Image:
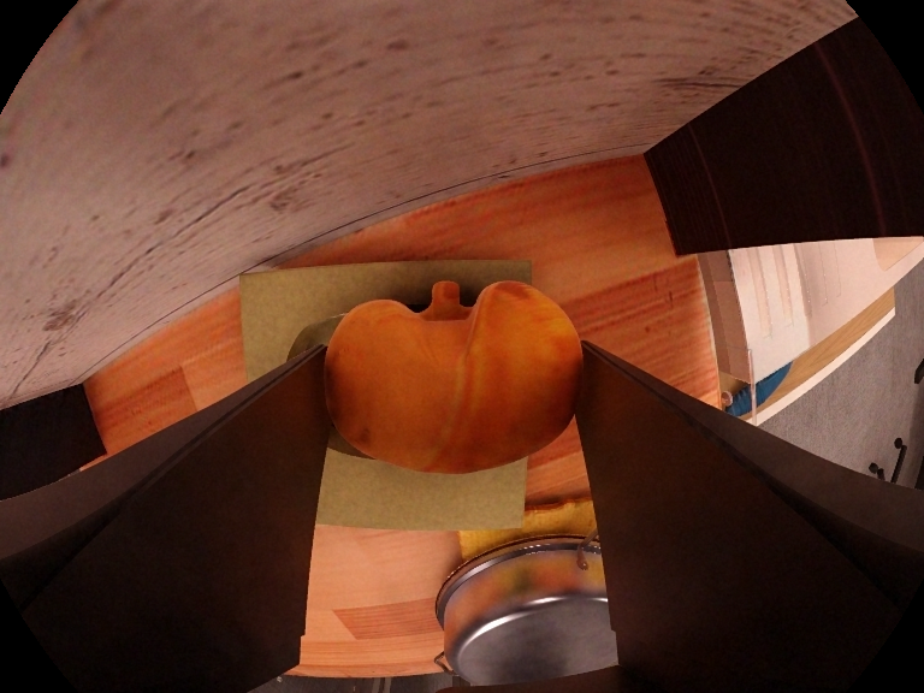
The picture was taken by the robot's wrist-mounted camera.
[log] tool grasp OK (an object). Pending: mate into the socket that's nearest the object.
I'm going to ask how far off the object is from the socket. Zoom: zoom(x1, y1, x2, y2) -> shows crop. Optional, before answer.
zoom(230, 120, 730, 620)
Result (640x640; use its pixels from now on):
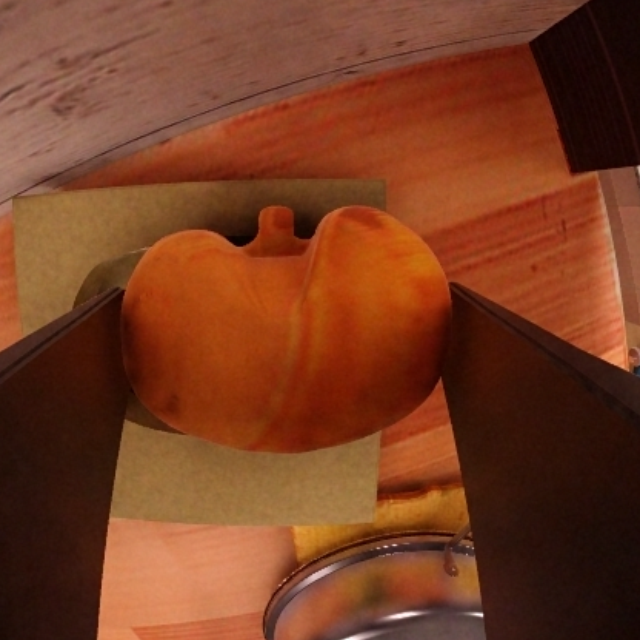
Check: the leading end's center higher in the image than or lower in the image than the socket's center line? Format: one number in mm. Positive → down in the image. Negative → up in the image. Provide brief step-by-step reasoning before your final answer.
Leading end at [285, 324], socket at [194, 342]
Gap along the axis ≈ 12.3 mm
Pushed straight in, it lands at [286, 312]
Its miss has a component of 29.9 px up in the image
Scale that way ≈ 4.17 px/mm
Offset = 29.9 / 4.17 = 7.2 mm
So: -7.2
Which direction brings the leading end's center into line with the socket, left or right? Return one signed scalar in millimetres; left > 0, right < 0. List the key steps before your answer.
Leading end at [285, 324], socket at [194, 342]
Gap along the axis ≈ 12.3 mm
Pushed straight in, it lands at [286, 312]
Its miss has a component of 92.8 px right
Scale that way ≈ 4.25 px/mm
Offset = 92.8 / 4.25 = 21.8 mm
So: 21.8
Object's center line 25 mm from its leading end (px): [286, 368]
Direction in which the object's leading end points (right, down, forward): [-0.03, -0.19, 0.98]
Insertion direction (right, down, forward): [-0.02, -0.15, 0.99]
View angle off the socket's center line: 19°
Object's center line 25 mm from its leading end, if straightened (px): [284, 362]
